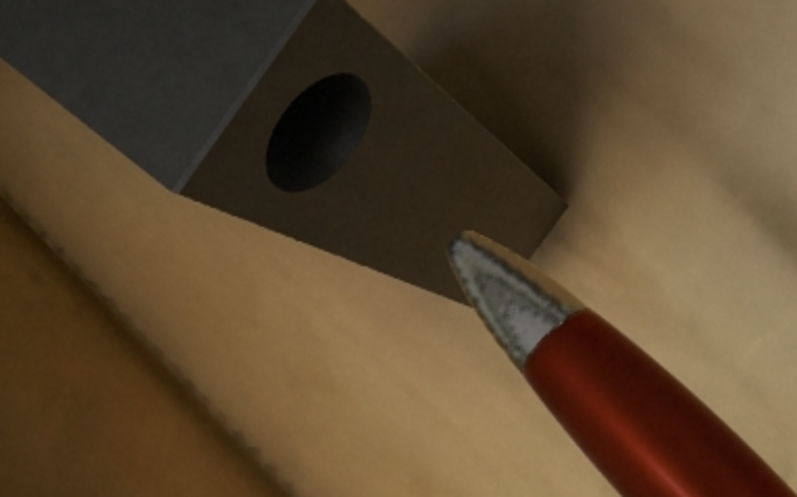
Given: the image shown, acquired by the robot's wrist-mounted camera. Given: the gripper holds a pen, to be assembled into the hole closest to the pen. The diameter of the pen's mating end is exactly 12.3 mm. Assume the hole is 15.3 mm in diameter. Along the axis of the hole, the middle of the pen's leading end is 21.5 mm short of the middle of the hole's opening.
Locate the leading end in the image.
[458, 242]
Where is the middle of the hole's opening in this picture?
[320, 134]
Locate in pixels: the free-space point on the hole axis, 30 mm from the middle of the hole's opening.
[531, 297]
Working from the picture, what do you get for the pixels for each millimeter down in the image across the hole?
9.1
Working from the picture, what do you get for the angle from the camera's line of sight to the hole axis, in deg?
59
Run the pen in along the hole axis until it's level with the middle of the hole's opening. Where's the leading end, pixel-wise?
[302, 121]
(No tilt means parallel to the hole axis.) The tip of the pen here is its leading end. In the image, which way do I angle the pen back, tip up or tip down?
Tip down
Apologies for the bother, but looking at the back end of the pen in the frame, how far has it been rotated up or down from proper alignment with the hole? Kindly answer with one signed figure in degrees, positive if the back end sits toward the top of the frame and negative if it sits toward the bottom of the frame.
-8°
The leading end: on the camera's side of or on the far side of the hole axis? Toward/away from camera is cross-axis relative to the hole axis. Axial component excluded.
camera's side
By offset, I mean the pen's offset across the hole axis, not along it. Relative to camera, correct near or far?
Far
